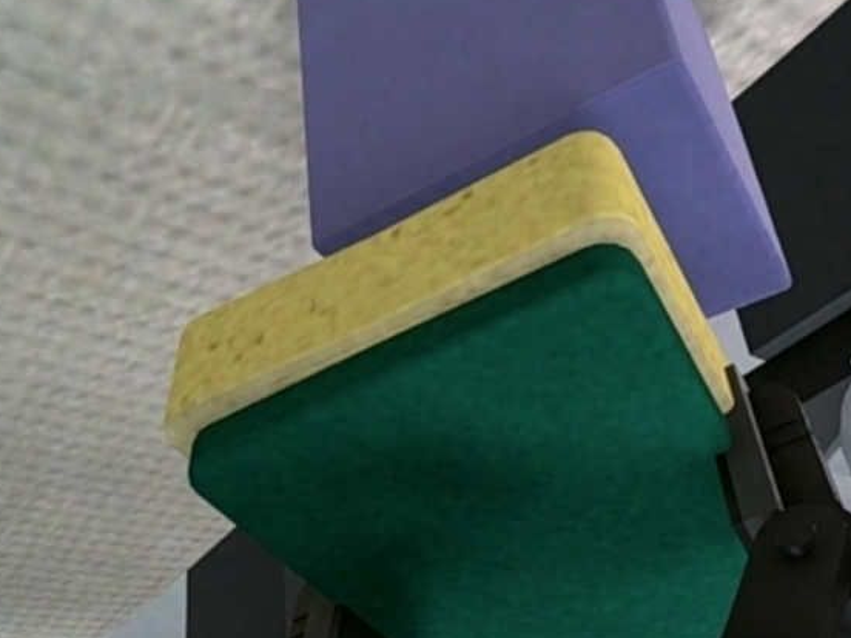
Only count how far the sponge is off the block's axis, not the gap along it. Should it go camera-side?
Yes.
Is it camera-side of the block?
No.
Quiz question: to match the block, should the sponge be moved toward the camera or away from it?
Toward it
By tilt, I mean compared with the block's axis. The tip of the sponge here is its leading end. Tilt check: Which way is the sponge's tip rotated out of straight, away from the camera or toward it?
The tip is rotated 15° away from the camera.
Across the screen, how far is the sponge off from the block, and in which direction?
12 mm to the left
